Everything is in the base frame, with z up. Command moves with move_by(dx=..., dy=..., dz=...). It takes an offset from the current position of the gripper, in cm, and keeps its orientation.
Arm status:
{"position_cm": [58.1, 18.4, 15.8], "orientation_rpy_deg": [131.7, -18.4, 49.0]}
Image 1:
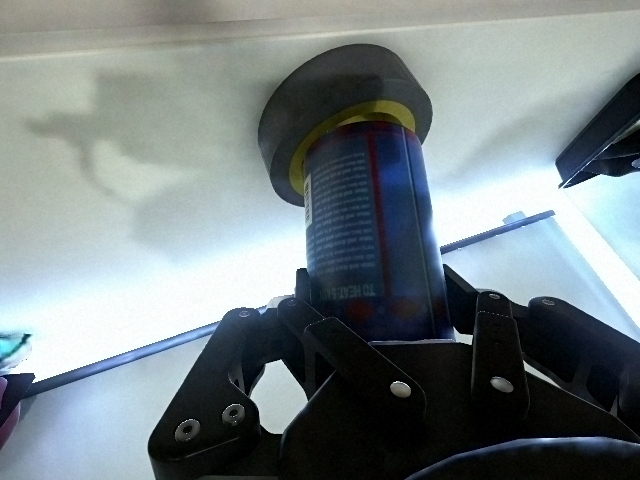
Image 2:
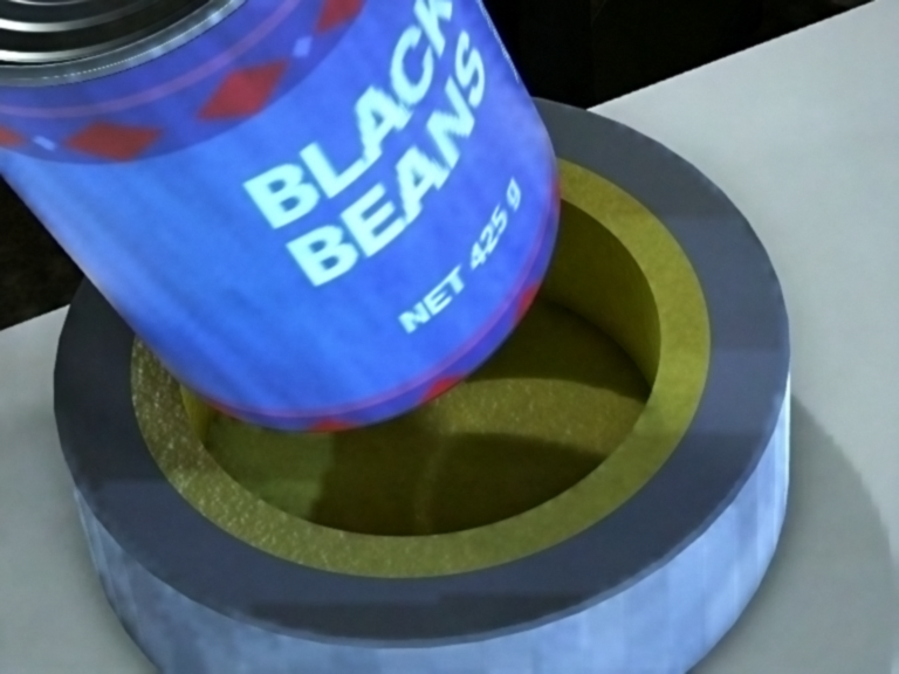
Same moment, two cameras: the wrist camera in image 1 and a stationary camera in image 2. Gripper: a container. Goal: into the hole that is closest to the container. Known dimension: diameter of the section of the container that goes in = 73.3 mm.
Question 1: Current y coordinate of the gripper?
18.4
